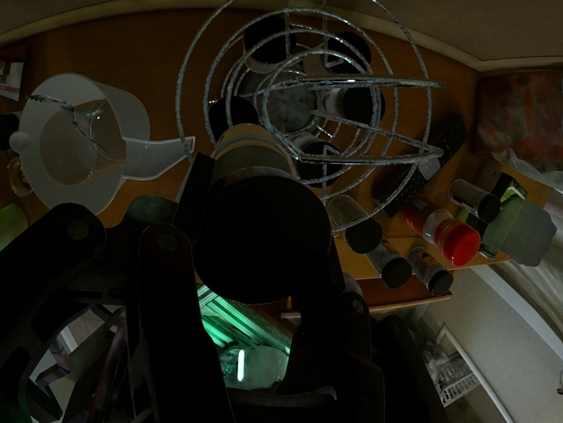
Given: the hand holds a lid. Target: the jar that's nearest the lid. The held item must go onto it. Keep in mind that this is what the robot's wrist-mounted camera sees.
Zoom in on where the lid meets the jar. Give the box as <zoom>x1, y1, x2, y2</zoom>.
<zoom>160, 80, 370, 290</zoom>
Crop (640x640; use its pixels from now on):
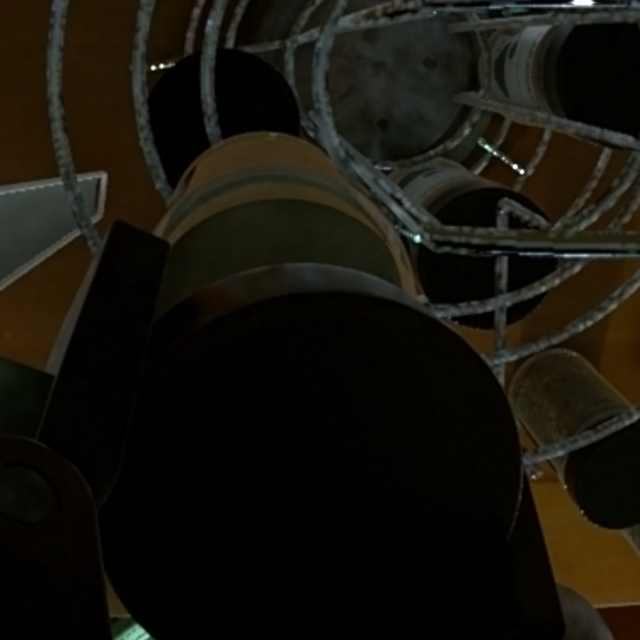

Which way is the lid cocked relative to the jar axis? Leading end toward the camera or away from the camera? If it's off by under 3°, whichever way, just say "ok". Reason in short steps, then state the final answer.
Leading end at (294, 459)
10 mm back along its center line: (313, 501)
If it were straight, that would be at (301, 504)
The difference has a component of 1.2 px toward the camera
At about 8.48 px/mm, that's 1.2 / 8.48 = 0.1 mm
Its tail end leans asin(0.1 / 10) = 1° that way, so its leading end points away from the camera
Final answer: ok

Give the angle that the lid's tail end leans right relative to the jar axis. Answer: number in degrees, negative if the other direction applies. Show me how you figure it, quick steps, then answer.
Leading end at (294, 459)
10 mm back along its center line: (313, 501)
If it were straight, that would be at (301, 504)
The difference has a component of 12.3 px right
At about 9.85 px/mm, that's 12.3 / 9.85 = 1.2 mm
Its tail end leans asin(1.2 / 10) = 7° that way, so its leading end points left
Final answer: 7

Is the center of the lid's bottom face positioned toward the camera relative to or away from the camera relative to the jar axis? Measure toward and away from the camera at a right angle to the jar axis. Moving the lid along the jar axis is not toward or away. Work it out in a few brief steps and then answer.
Leading end at (294, 459), jar at (275, 315)
Gap along the axis ≈ 36.5 mm
Pushed straight on, it lands at (279, 350)
Its miss has a component of 34.8 px away from the camera
Scale that way ≈ 6.26 px/mm
Offset = 34.8 / 6.26 = 5.6 mm
Final answer: Away
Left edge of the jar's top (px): (153, 332)
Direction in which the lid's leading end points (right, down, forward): [-0.27, -0.36, 0.89]
